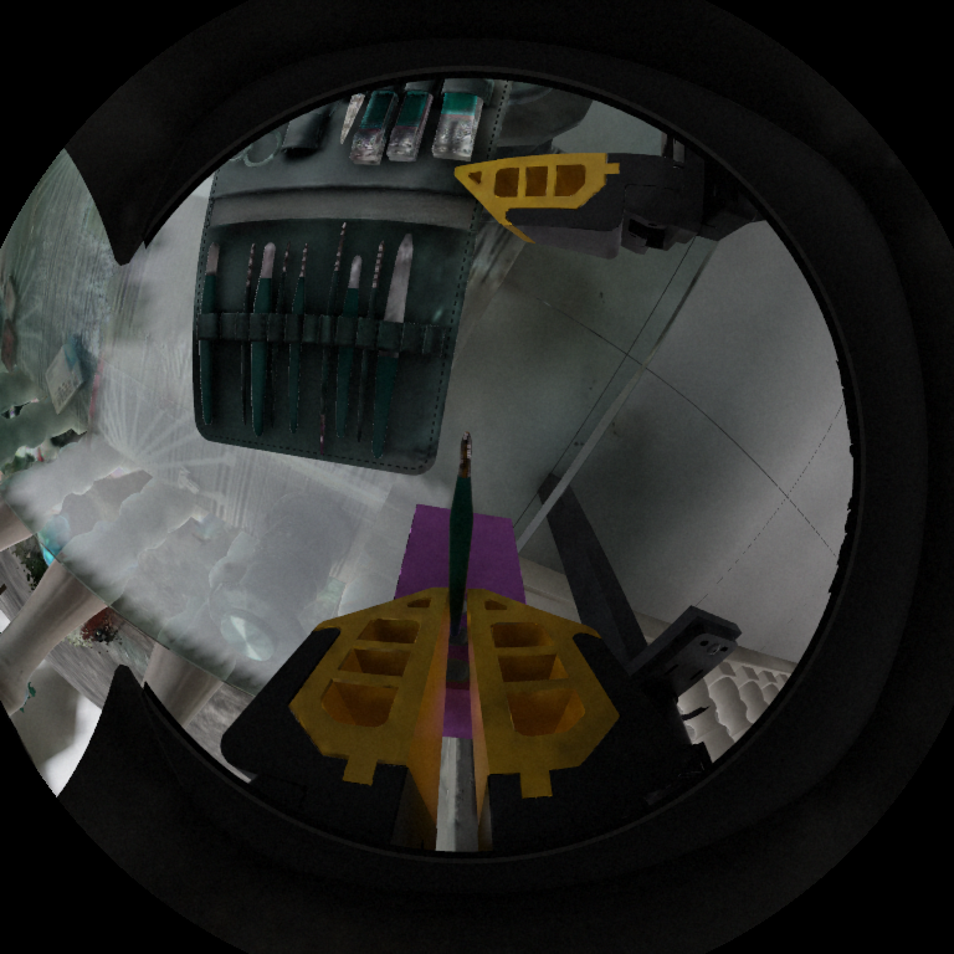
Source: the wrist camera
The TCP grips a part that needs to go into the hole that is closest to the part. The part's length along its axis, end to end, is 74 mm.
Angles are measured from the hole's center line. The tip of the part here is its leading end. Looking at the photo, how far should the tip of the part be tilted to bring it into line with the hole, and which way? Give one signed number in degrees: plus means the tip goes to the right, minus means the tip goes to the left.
-4.5°

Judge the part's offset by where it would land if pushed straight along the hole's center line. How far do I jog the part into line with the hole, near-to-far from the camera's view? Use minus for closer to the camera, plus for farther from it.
+2 mm

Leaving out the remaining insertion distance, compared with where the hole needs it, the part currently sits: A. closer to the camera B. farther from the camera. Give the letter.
A

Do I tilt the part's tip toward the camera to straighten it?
Yes.
